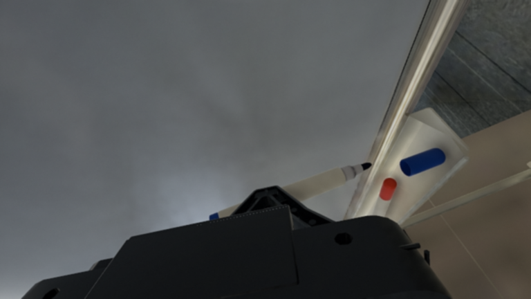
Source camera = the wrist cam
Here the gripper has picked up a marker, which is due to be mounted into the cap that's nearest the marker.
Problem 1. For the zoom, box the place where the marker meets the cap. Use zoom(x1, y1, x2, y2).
zoom(320, 90, 450, 220)
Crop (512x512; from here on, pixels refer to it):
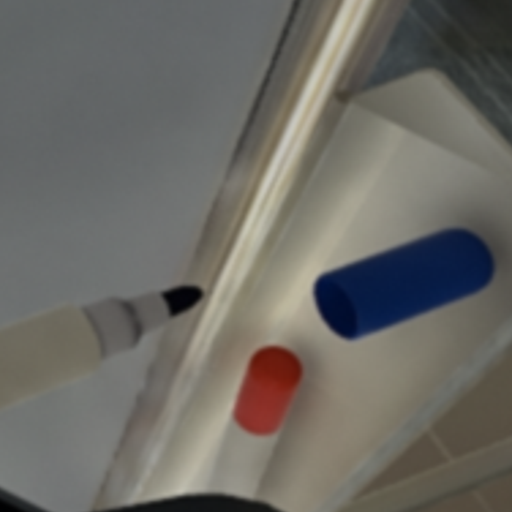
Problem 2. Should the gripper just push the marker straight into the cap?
No. Swing the marker's rear end 6° away from the camera, pivoting on its leading end. Move the marker 9.5 mm down in the image and 3.1 mm away from the camera. Then push it straight in.
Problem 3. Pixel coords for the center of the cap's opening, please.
(336, 307)
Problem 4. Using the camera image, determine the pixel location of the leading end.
(201, 291)
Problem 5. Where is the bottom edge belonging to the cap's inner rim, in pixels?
(350, 335)
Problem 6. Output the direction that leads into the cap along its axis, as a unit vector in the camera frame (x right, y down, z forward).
[0.93, -0.36, 0.07]
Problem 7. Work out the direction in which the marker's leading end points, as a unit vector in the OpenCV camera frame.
[0.93, -0.32, 0.17]
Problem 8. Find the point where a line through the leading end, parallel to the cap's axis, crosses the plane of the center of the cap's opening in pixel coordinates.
(315, 245)
